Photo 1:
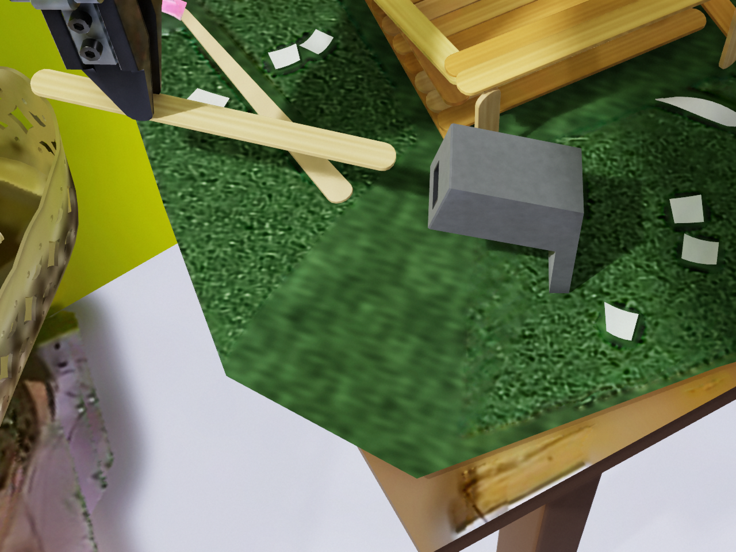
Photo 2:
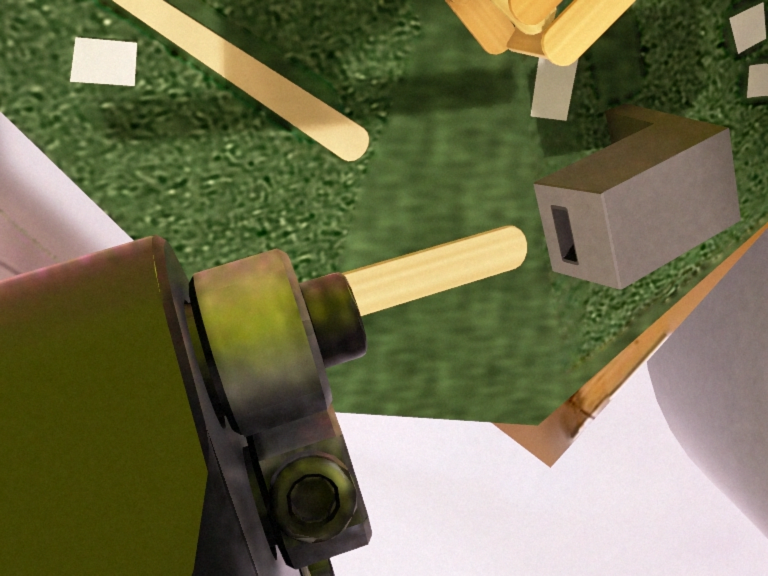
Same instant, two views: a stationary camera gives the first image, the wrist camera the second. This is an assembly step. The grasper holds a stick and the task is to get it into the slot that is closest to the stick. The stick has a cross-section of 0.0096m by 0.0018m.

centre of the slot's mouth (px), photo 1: x=435, y=184
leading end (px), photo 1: x=395, y=159
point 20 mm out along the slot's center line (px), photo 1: x=370, y=172
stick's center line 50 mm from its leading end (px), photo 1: x=230, y=123
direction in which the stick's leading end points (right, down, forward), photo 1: [0.98, 0.21, 0.00]
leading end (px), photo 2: x=525, y=242
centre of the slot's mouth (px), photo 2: x=564, y=235
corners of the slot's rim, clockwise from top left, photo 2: x=551, y=208, x=566, y=210, x=577, y=262, x=562, y=258
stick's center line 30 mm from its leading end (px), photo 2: x=402, y=279
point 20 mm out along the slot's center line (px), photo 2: x=497, y=270
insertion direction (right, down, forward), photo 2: [0.82, -0.41, 0.39]
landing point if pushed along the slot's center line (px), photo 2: x=569, y=219
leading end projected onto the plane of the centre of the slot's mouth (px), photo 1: x=438, y=167
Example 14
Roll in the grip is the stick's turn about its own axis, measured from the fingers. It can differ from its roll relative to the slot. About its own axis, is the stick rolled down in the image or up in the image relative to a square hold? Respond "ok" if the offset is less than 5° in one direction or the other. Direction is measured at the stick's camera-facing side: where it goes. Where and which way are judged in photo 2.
ok
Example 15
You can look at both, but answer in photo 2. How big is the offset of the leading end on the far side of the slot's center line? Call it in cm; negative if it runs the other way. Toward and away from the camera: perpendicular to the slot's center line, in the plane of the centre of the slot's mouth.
-0.45
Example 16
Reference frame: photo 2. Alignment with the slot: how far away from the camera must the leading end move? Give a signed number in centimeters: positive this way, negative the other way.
0.45
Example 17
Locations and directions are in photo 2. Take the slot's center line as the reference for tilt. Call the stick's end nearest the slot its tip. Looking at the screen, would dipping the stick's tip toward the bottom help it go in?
No
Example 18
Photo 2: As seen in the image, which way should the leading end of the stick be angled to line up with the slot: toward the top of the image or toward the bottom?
top
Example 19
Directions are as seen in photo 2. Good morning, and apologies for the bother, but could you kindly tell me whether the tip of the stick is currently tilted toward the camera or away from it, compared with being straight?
Toward
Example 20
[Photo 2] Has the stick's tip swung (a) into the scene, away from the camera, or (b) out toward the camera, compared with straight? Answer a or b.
b
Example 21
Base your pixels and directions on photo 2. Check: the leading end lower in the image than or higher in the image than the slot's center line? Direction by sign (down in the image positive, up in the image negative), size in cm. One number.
-0.26
